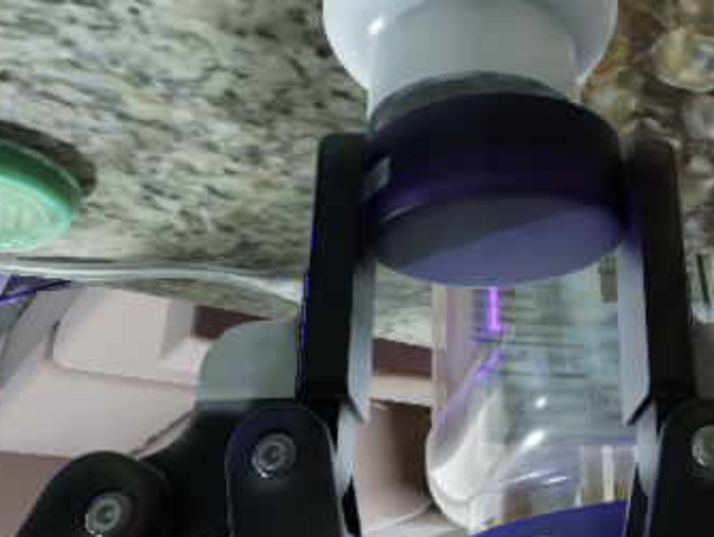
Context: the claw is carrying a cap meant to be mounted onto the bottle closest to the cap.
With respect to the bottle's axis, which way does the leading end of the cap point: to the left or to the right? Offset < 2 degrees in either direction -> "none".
none

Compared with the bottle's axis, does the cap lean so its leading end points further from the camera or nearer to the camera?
Nearer

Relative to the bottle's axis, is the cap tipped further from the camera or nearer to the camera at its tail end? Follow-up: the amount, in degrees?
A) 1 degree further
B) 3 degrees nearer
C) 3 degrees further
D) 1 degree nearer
C

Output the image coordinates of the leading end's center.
(493, 156)

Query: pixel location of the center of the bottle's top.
(475, 135)

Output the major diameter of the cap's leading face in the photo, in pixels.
255 px

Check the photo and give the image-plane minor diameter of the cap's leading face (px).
120 px

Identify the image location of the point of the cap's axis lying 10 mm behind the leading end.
(496, 215)

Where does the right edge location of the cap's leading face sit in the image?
(619, 151)

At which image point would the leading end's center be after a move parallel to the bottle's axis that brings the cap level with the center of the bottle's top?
(492, 134)
